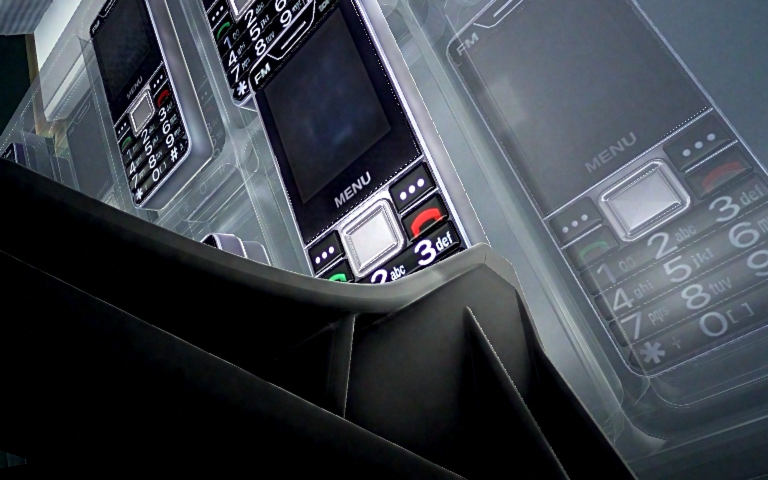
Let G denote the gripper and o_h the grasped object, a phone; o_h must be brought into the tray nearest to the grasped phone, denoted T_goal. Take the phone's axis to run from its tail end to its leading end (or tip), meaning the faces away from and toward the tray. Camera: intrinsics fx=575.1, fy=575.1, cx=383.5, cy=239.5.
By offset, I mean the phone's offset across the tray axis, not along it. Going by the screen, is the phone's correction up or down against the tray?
The correction is down on the screen.
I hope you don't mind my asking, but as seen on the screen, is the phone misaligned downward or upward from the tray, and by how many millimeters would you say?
Upward, 22.5 mm
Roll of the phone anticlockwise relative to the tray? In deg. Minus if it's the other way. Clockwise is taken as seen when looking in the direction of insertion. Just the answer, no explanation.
-1.1
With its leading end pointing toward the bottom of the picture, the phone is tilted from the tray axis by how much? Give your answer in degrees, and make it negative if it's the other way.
0.3
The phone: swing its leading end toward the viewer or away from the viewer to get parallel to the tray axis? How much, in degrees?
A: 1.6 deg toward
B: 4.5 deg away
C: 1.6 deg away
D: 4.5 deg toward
C
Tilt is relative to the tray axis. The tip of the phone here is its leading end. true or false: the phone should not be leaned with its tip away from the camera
false
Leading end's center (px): (381, 184)
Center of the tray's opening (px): (381, 260)
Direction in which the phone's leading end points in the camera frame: [0.65, 0.05, 0.76]
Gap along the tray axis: 1.8 mm
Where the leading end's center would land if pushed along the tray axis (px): (385, 185)
